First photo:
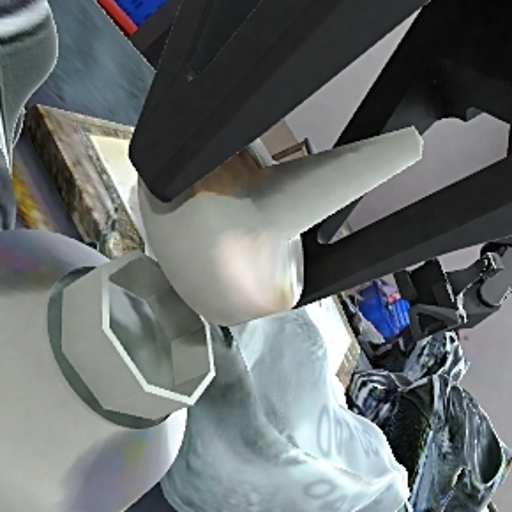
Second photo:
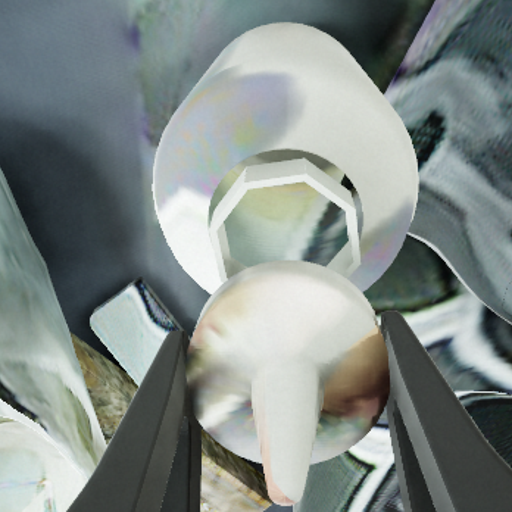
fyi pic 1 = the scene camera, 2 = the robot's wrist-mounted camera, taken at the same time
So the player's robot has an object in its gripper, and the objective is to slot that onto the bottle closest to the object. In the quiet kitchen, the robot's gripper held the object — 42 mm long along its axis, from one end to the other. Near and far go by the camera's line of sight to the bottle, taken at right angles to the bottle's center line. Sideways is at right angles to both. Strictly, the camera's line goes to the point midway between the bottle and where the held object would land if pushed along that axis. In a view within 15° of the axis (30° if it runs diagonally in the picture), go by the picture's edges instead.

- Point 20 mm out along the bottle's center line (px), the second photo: [287, 298]

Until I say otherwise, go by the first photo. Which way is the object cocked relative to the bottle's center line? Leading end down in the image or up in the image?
Up

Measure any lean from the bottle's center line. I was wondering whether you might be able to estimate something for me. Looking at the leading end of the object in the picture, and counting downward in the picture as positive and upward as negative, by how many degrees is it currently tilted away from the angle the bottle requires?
-6°
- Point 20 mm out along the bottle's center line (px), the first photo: [252, 281]
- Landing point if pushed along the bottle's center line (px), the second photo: [287, 318]
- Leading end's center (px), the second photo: [287, 346]
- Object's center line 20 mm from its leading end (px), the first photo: [294, 197]

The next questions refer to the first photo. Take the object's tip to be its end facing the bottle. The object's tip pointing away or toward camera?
away

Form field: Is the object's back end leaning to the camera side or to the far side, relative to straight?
The back end leans 6° to the camera side.
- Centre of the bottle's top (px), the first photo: [165, 326]
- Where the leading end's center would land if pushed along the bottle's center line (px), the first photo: [167, 259]
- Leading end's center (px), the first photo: [204, 236]

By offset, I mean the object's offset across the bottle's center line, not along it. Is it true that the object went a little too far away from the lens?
Yes
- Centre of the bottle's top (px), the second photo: [286, 246]
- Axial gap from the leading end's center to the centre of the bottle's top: 10 mm
